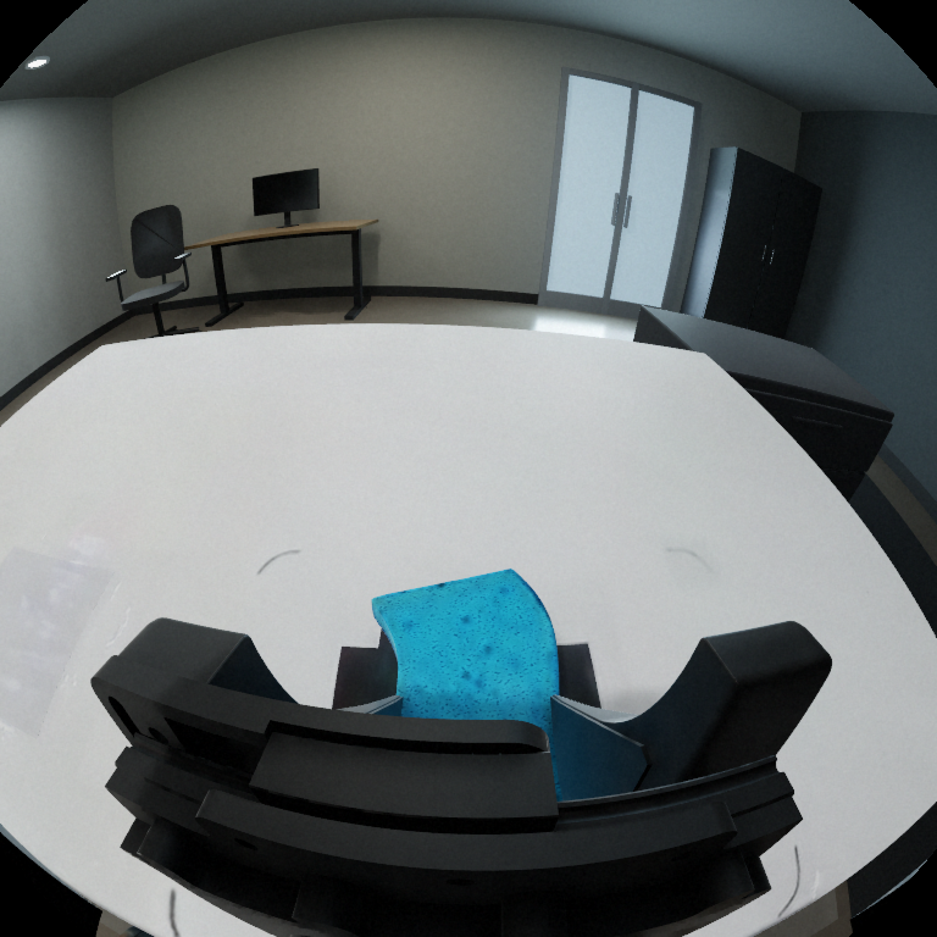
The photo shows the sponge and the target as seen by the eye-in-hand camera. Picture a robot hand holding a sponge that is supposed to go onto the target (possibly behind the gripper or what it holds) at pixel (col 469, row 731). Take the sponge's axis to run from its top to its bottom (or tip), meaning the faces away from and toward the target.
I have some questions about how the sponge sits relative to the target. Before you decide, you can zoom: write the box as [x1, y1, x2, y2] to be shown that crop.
[220, 357, 800, 937]
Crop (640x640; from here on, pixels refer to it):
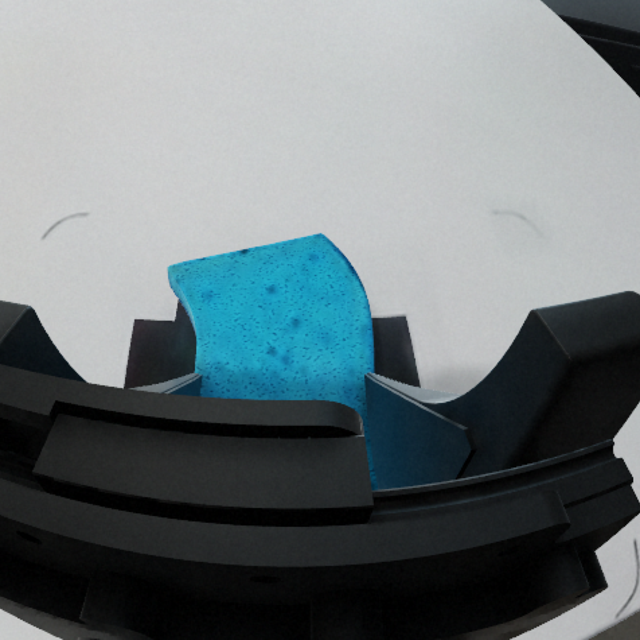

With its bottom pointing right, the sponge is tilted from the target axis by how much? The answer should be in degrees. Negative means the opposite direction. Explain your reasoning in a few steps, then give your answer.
Bottom at (280, 390)
10 mm back along its center line: (282, 381)
If it were straight, that would be at (282, 381)
The difference has a component of 0.2 px right
At about 2.89 px/mm, that's 0.2 / 2.89 = 0.1 mm
Its top leans asin(0.1 / 10) = 1° that way, so its bottom points left
So: -1

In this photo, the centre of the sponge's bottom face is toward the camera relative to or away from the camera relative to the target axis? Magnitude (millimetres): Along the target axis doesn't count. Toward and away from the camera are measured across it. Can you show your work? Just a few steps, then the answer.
Bottom at (280, 390), target at (275, 412)
Gap along the axis ≈ 60.5 mm
Pushed straight on, it lands at (271, 428)
Its miss has a component of 16.1 px toward the camera
Scale that way ≈ 1.89 px/mm
Offset = 16.1 / 1.89 = 8.5 mm
So: Toward, 8.5 mm
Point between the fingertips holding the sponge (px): (283, 384)
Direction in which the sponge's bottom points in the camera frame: [-0.07, 0.79, 0.61]
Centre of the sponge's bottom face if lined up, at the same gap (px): (285, 370)
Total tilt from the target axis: 0°
